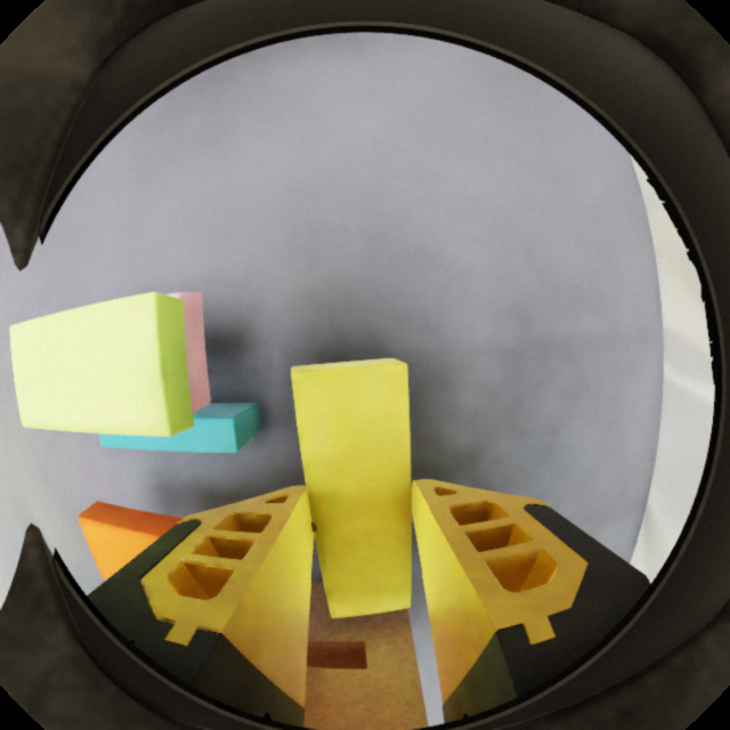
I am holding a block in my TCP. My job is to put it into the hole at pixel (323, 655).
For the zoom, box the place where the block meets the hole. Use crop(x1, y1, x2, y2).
crop(140, 330, 540, 730)
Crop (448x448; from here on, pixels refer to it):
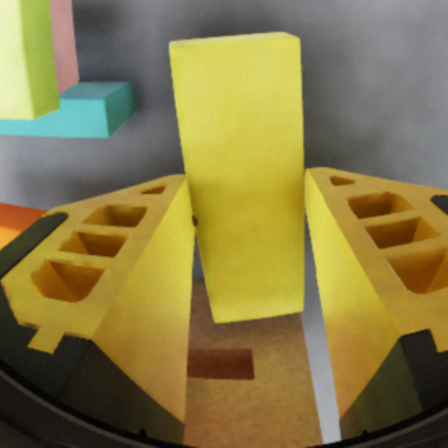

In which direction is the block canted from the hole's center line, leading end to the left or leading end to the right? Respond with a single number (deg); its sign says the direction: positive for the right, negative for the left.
1

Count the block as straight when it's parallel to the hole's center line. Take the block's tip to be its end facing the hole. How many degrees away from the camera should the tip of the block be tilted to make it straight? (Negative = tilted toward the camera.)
-3°

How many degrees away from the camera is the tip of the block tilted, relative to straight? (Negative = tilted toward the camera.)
3°

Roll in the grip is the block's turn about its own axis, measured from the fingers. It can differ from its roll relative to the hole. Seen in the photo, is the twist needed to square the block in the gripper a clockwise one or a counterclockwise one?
It's a clockwise twist.

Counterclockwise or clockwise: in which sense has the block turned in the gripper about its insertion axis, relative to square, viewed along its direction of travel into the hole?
Counterclockwise

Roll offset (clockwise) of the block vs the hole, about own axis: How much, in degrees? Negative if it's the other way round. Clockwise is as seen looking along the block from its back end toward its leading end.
-9

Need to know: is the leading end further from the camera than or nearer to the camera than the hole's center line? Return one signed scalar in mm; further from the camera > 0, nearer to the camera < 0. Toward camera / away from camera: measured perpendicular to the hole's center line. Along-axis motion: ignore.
10.9

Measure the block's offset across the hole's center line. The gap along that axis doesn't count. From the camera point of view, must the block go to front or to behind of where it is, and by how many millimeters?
To front, 10.9 mm

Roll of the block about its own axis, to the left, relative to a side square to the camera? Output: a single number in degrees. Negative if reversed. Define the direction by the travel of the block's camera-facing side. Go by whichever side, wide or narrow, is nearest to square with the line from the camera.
-6
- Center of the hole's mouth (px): (206, 364)
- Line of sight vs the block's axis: 40°
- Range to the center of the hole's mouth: 14.5 cm
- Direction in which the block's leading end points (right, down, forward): [0.07, 0.98, 0.16]
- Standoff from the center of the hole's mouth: 16.2 mm
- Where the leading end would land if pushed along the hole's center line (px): (258, 335)
